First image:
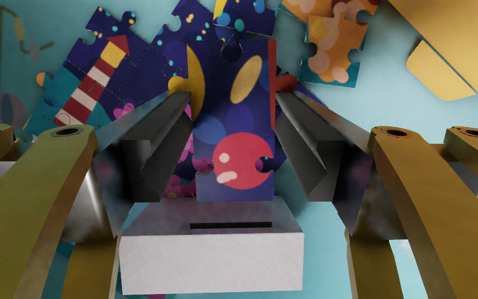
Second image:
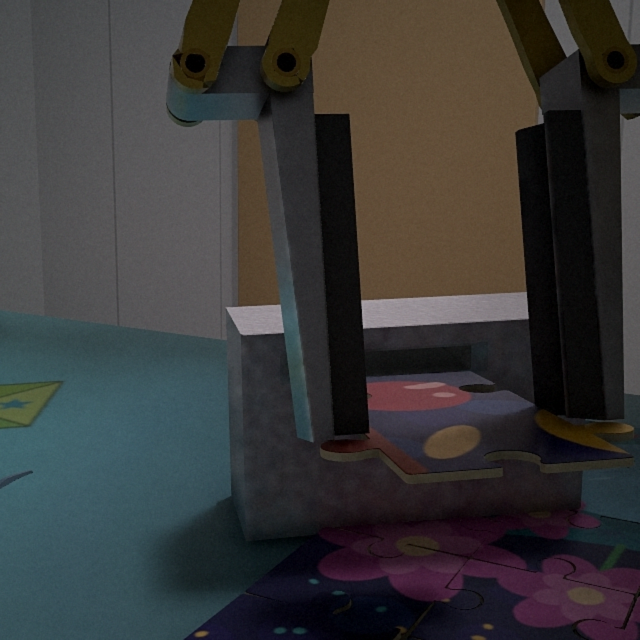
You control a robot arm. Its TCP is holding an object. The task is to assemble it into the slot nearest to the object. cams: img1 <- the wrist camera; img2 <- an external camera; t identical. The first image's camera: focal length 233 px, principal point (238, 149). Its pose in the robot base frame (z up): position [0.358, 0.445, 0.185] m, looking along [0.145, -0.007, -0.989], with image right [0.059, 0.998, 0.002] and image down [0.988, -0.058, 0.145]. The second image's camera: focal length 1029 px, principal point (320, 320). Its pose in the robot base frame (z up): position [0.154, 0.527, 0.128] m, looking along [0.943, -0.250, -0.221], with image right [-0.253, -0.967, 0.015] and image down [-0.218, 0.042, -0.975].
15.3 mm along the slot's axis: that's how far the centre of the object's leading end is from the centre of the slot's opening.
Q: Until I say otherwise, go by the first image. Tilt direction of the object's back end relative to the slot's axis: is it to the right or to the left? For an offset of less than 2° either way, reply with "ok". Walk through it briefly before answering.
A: Leading end at (235, 200)
50 mm back along its center line: (233, 116)
If it were straight, that would be at (234, 116)
The difference has a component of 1.1 px to the left
At about 1.8 px/mm, that's 1.1 / 1.8 = 0.6 mm
Its back end leans asin(0.6 / 50) = 1° that way, so its leading end points to the right
Final answer: ok

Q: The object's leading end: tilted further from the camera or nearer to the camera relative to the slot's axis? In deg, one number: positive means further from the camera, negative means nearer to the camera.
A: +5

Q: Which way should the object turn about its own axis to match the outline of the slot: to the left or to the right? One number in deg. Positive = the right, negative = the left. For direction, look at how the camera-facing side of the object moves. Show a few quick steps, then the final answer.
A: Across its leading end, its midline runs from (197, 201) to (273, 200)
Matched to the slot, that would run from (197, 201) to (273, 199)
So it's rolled about 1° to the left
Final answer: +1

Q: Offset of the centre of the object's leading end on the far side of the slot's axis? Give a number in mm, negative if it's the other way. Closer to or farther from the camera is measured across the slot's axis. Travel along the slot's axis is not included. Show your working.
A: The first image: leading end at (235, 200), slot at (231, 225)
The second image: leading end at (390, 379), slot at (386, 362)
Let g be the gap along the axis, d the offset away from the first image's camera, and s the offset to the right in the first image
s ≈ 2.8 mm
In the first image it looks 13.8 mm out along the axis: 0.9 g + 0.44 d = 13.8
In the second image it looks 2.2 mm across the axis (down is positive): 0.69 d + 0.72 s = 2.2
Solving: g = 15.2 mm, d = 0.3 mm
Final answer: +0.3
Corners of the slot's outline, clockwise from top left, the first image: (189, 223), (272, 221), (274, 227), (187, 229)
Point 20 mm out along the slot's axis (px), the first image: (230, 193)
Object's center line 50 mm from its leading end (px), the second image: (453, 422)
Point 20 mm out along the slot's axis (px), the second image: (406, 382)
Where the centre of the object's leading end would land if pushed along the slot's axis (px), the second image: (376, 364)
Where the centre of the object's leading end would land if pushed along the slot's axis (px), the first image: (235, 225)

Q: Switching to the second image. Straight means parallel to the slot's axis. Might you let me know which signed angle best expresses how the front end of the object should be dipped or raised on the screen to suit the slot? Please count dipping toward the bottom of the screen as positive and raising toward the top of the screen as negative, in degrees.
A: -5°

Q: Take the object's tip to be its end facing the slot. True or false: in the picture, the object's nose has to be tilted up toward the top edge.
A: True
